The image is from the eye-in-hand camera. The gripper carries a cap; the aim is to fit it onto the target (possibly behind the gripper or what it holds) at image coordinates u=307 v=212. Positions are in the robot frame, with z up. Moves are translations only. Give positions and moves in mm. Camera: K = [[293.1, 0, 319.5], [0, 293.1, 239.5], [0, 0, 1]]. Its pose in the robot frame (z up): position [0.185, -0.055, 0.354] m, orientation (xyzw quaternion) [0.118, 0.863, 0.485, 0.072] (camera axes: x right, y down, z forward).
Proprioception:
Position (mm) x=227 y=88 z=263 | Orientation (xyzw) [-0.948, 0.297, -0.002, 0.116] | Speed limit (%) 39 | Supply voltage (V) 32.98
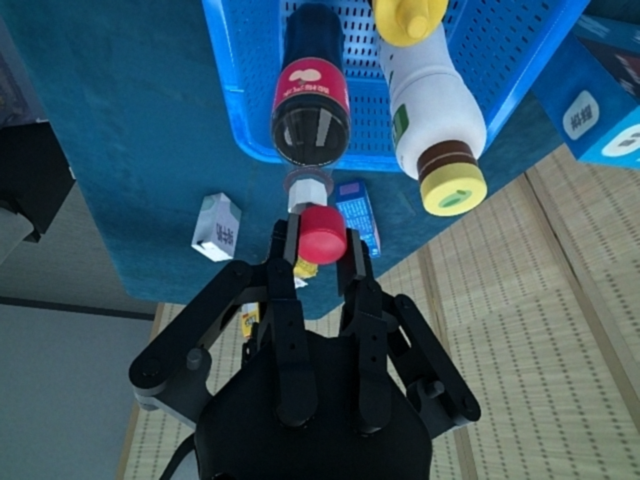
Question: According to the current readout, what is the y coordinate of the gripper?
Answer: 88 mm
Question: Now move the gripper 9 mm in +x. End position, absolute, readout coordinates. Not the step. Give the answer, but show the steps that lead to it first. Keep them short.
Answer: Now at x=227 y=88 z=263
Move by x=9 y=0 z=0
x: 227 + 9 = 236
y: 88 + 0 = 88
z: 263 + 0 = 263
So: x=236 y=88 z=263
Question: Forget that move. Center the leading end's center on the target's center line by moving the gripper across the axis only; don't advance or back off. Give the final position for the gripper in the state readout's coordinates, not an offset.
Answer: x=235 y=86 z=263
